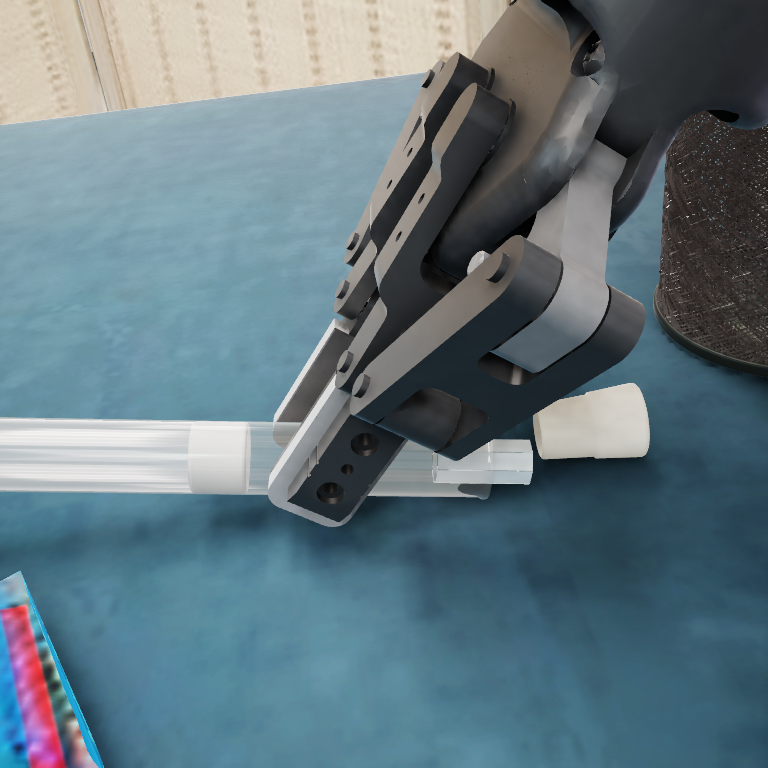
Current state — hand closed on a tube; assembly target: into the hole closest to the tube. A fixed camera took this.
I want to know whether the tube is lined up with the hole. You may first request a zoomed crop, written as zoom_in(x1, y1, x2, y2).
zoom_in(370, 320, 640, 590)
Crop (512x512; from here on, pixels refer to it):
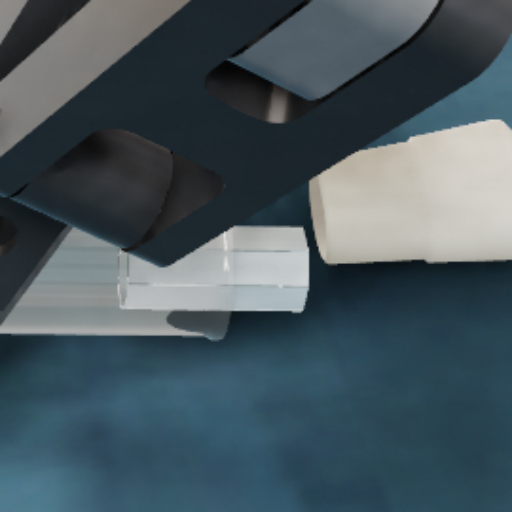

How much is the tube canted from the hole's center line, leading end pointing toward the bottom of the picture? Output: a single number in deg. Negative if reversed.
8

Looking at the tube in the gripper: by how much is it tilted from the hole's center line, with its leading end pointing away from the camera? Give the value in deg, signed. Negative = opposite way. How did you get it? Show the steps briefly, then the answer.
If it were straight, the tube would be seen about 83° from end-on
It's seen about 77° from end-on
Its tail end leans 83 - 77 = 6° nearer to the camera, so its leading end points further from the camera
Final answer: 6

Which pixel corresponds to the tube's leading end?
(298, 269)

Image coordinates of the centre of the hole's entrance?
(317, 212)

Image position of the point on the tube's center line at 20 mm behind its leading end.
(154, 267)

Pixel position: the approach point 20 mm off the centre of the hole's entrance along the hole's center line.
(175, 230)

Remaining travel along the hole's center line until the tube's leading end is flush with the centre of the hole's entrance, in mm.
4.0 mm

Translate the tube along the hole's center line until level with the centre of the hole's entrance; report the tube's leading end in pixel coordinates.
(327, 265)
